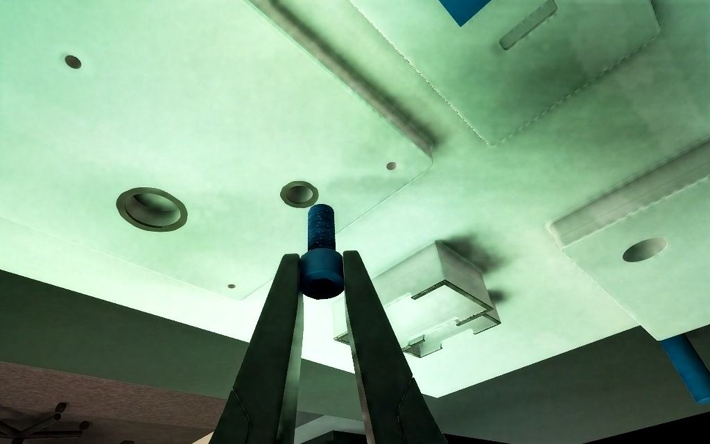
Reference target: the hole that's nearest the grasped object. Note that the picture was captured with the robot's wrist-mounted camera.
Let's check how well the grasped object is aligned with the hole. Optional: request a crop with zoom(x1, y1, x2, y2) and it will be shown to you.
zoom(210, 130, 400, 320)
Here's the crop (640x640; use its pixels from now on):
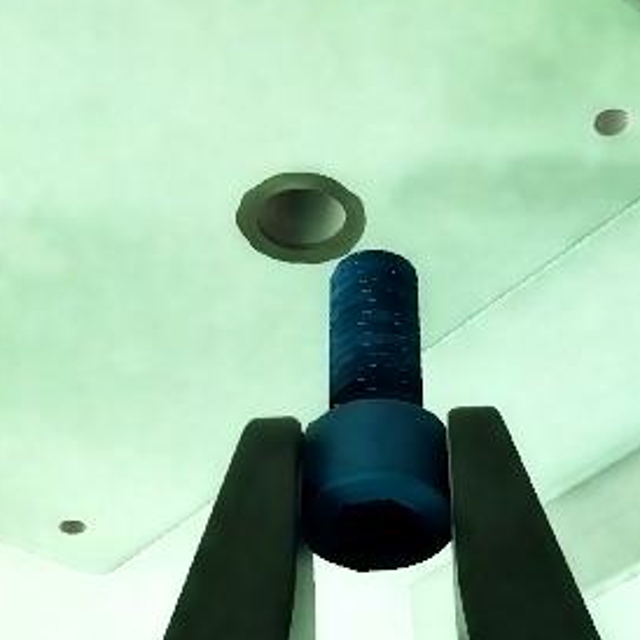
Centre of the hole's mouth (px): [301, 220]
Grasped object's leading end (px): [374, 277]
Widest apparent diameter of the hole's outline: 90 px
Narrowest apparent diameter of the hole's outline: 62 px
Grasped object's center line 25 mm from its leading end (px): [377, 497]
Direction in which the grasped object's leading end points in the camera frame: [-0.07, -0.70, 0.71]
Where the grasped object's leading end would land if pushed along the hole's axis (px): [369, 180]
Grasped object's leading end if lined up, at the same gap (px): [301, 317]
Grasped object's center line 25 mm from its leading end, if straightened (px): [384, 512]
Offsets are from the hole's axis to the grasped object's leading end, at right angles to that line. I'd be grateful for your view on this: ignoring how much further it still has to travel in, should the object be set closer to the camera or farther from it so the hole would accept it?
farther
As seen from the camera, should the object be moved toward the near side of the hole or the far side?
far
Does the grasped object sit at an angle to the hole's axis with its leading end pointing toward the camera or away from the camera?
Away
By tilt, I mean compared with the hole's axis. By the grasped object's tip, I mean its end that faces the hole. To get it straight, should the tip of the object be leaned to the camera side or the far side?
Lean it 5° to the camera side.
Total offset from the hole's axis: 8.6 mm
